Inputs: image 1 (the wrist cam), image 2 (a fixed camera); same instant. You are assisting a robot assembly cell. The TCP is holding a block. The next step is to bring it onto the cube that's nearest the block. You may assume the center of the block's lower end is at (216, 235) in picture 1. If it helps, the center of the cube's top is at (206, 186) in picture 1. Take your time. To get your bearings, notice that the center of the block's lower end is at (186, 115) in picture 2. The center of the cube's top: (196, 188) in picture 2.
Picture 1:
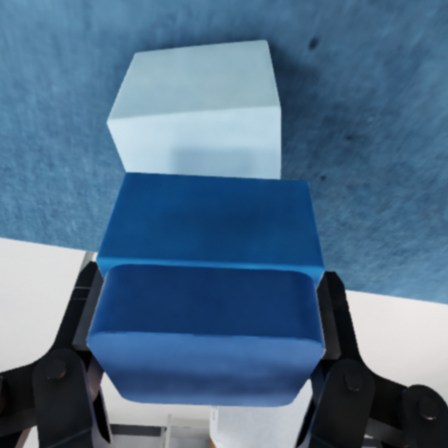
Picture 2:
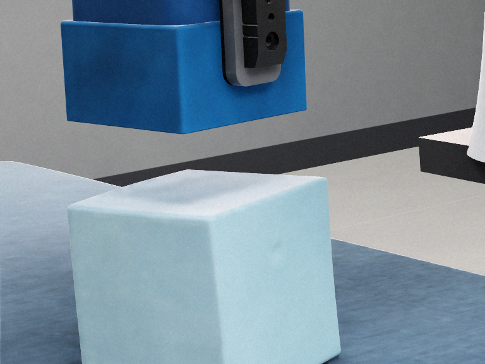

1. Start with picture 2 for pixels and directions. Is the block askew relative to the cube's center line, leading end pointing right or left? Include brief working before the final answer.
Leading end at (186, 115)
30 mm back along its center line: (182, 32)
If it were straight, that would be at (179, 32)
The difference has a component of 3.2 px right
At about 2.8 px/mm, that's 3.2 / 2.8 = 1.1 mm
Its back end leans asin(1.1 / 30) = 2° that way, so its leading end points left
Answer: left
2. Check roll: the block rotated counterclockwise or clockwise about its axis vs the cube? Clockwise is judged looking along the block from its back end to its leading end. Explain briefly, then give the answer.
Across its leading end, its midline runs from (121, 127) to (247, 104)
Matched to the cube, that would run from (130, 128) to (239, 103)
So it's rolled about 8° clockwise
Answer: clockwise
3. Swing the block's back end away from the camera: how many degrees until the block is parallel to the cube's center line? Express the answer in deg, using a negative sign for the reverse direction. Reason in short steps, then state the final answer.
If it were straight, the block would be seen about 82° from end-on
It's seen about 82° from end-on
Its back end leans 82 - 82 = 0°
Answer: 0
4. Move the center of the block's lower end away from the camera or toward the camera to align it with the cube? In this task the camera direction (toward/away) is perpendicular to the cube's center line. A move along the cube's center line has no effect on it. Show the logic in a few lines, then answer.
Picture 2: leading end at (186, 115), cube at (196, 188)
Picture 1: leading end at (216, 235), cube at (206, 186)
Let g be the gap along the axis, d the offset away from picture 2's camera, and s the offset to the right in picture 2
s ≈ -1.1 mm
In picture 2 it looks 26.6 mm out along the axis: 0.98 g + 0.19 d = 26.6
In picture 1 it looks 4.9 mm across the axis (right is positive): 0.77 d - 0.64 s = 4.9
Solving: g = 26.1 mm, d = 5.4 mm
Answer: toward
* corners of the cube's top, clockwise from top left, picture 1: (107, 124), (282, 109), (279, 232), (153, 240)
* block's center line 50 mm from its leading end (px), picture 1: (208, 360)
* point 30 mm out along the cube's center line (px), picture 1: (203, 237)
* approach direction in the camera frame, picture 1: [-0.01, -0.74, 0.68]
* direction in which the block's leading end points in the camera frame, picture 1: [0.02, -0.75, 0.66]
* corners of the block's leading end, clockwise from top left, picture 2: (65, 120), (190, 98), (308, 109), (182, 134)
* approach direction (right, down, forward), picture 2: [0.08, 0.98, 0.18]
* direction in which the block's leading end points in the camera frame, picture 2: [0.05, 0.98, 0.19]
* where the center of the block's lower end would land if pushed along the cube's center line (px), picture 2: (193, 186)
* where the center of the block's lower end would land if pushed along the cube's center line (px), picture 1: (217, 191)
